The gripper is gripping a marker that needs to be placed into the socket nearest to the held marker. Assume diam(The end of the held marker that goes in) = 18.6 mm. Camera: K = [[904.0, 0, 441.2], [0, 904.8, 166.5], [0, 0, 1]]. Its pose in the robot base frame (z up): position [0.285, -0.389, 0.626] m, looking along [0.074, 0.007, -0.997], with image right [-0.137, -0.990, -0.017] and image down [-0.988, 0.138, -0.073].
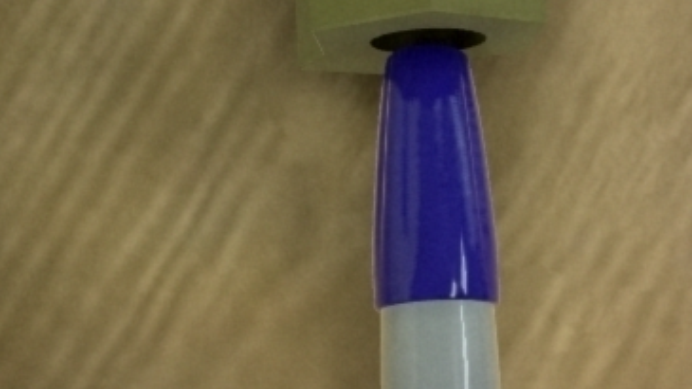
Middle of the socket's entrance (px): [428, 41]
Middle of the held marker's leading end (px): [427, 61]
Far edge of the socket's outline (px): [428, 53]
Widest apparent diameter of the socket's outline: 117 px
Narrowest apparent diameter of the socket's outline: 25 px
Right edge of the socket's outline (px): [486, 38]
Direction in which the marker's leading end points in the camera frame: [-0.04, -0.96, 0.28]
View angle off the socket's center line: 78°
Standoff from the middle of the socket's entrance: 2.8 mm
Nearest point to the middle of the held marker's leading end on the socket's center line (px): [428, 57]
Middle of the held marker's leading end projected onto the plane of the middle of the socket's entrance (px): [426, 46]
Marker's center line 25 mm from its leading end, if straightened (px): [433, 199]

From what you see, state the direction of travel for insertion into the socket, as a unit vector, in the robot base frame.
[1.00, -0.09, 0.00]

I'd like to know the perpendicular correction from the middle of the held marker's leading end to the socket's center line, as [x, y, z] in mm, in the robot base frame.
[0.0, -0.5, 4.2]

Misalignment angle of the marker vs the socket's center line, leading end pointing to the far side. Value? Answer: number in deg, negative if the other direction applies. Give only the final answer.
12

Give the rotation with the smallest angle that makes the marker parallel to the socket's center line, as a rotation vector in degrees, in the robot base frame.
[-1, -12, 0]

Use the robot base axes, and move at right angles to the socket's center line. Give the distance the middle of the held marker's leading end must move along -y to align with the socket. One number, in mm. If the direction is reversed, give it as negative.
0.5

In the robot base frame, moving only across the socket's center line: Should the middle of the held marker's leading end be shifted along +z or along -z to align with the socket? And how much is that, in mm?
4.2 mm +z

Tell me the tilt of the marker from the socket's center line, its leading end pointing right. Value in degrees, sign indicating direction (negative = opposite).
0

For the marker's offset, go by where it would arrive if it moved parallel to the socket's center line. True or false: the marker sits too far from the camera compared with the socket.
True

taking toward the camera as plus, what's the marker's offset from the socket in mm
-4.2 mm
